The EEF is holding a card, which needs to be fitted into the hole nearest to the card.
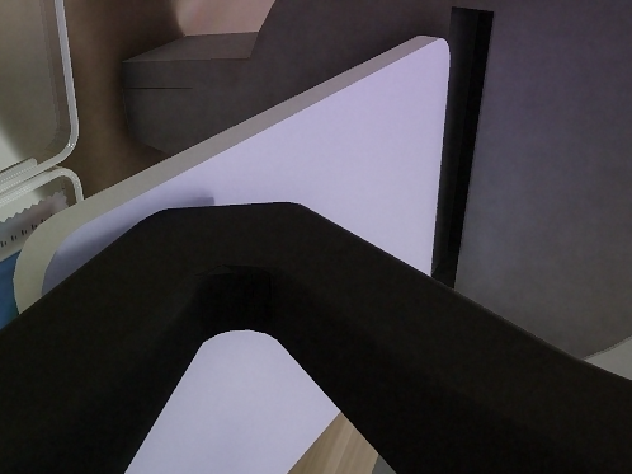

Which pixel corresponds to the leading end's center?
[429, 184]

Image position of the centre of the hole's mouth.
[451, 171]

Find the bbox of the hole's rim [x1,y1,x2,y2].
[419, 6, 493, 303]

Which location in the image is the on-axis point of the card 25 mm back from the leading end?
[355, 248]

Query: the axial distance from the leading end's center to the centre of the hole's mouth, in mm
5.2

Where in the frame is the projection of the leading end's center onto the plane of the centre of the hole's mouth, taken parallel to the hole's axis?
[439, 172]

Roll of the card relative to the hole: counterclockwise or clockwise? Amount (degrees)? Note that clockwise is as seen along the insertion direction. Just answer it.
2° counterclockwise

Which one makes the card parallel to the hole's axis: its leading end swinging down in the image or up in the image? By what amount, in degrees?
0°

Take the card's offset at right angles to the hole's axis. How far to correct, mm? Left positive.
-2.2 mm

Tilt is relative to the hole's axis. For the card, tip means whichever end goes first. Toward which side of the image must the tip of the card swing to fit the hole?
Left

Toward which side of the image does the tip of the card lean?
Right

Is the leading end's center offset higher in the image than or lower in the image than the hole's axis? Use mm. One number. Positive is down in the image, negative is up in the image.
0.8

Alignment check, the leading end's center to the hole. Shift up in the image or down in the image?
Up
